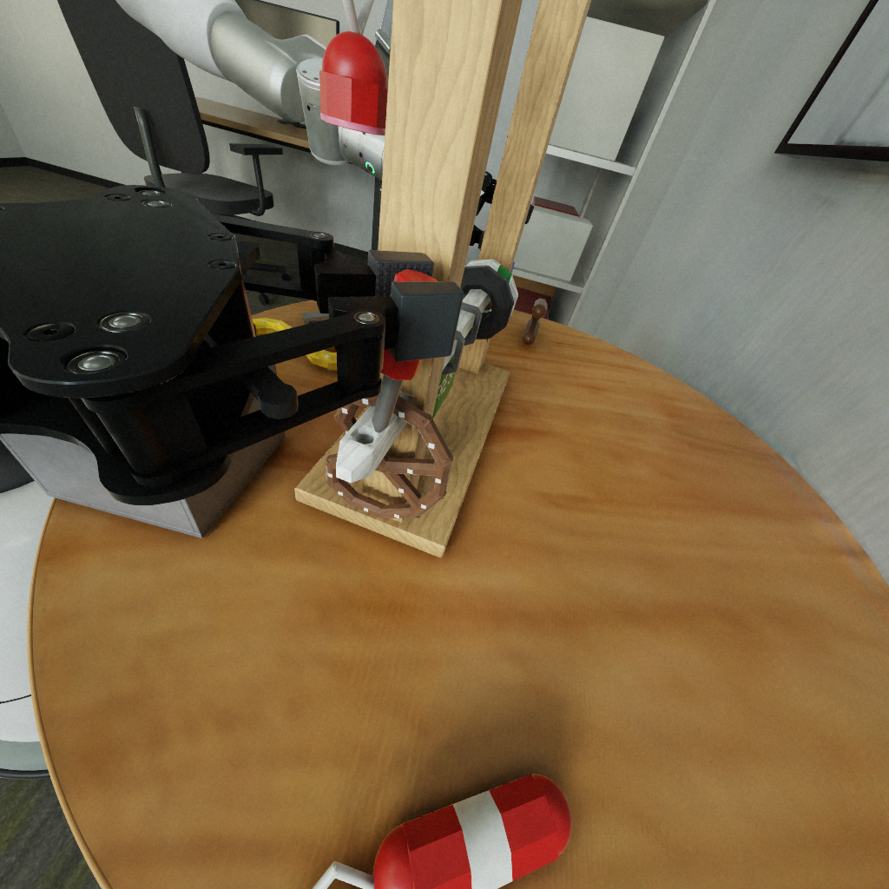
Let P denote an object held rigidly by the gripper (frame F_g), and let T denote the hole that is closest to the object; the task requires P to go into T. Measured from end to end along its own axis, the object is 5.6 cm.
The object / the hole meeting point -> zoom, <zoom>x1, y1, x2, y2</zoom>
<zoom>330, 340, 430, 440</zoom>
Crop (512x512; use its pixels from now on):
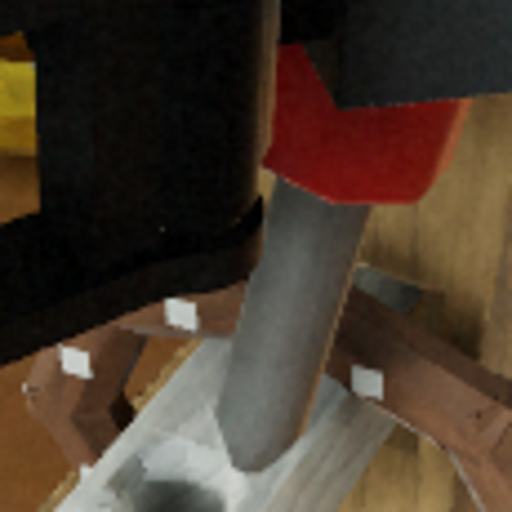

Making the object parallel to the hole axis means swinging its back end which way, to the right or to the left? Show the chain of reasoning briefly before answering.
Bottom at (247,464)
20 mm back along its center line: (312,237)
If it were straight, that would be at (268,231)
The difference has a component of 44.1 px to the right
At about 15.66 px/mm, that's 44.1 / 15.66 = 2.8 mm
Its back end leans asin(2.8 / 20) = 8° that way, so its bottom points to the left
Answer: Left

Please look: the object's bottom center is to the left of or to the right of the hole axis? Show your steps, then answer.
Bottom at (247,464), hole at (181,485)
Gap along the axis ≈ 3.5 mm
Pushed straight in, it lands at (244,500)
Its miss has a component of 63.4 px to the right
Scale that way ≈ 13.99 px/mm
Offset = 63.4 / 13.99 = 4.5 mm
Answer: Right

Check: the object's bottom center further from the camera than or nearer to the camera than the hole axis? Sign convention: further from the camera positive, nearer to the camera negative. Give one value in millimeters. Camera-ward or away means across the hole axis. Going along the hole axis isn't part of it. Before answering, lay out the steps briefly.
Bottom at (247,464), hole at (181,485)
Gap along the axis ≈ 3.5 mm
Pushed straight in, it lands at (244,500)
Its miss has a component of 9.9 px nearer to the camera
Scale that way ≈ 9.2 px/mm
Offset = 9.9 / 9.2 = 1.1 mm
Answer: -1.1

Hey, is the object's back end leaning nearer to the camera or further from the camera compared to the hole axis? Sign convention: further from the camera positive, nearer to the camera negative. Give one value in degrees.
0
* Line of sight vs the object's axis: 50°
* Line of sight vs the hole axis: 48°
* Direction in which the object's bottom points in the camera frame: [-0.32, 0.71, 0.62]
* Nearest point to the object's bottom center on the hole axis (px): (183,449)
